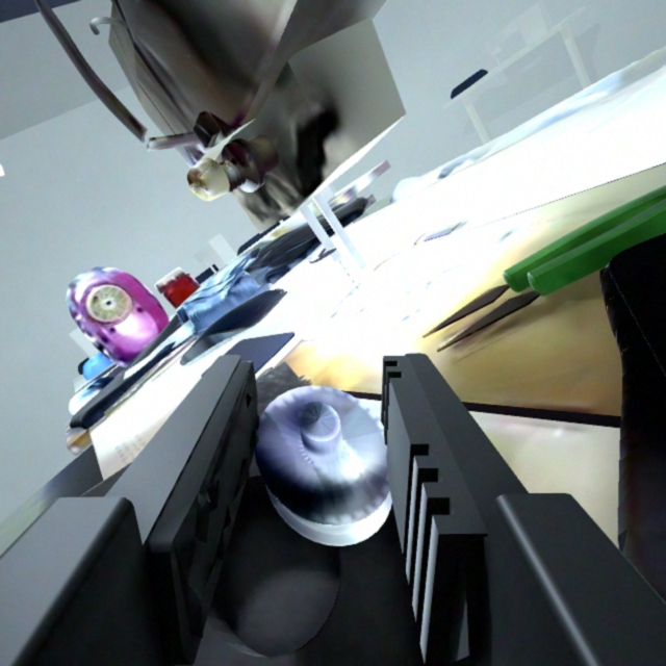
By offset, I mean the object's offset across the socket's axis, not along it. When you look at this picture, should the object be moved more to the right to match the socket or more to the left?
left
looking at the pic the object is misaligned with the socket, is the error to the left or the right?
to the right
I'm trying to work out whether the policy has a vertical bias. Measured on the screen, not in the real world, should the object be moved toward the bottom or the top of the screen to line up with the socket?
Bottom
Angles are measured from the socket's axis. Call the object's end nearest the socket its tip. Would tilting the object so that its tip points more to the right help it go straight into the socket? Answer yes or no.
yes
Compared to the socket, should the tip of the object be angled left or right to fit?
Right.
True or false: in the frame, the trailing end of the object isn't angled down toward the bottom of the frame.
True
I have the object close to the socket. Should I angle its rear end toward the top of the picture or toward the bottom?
Bottom
